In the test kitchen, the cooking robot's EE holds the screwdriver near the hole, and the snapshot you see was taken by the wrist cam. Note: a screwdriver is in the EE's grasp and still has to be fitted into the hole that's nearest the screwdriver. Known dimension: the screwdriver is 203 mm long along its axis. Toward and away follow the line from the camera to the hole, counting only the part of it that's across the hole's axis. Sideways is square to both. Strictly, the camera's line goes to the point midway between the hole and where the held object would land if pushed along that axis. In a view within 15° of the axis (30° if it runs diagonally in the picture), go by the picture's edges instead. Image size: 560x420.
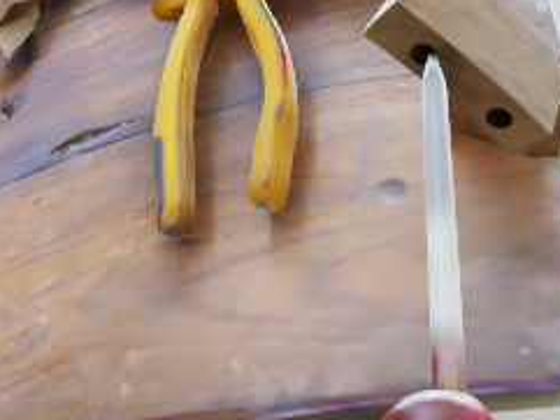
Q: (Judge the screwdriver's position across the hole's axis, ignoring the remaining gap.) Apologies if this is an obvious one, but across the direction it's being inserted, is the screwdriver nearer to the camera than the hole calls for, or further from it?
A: nearer
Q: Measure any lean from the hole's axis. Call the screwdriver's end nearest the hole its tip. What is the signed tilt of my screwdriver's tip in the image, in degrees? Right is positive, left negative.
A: -16.0°
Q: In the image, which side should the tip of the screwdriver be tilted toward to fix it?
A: Right
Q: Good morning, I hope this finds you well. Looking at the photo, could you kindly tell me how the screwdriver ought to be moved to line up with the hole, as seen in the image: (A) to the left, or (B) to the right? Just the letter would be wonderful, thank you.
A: A
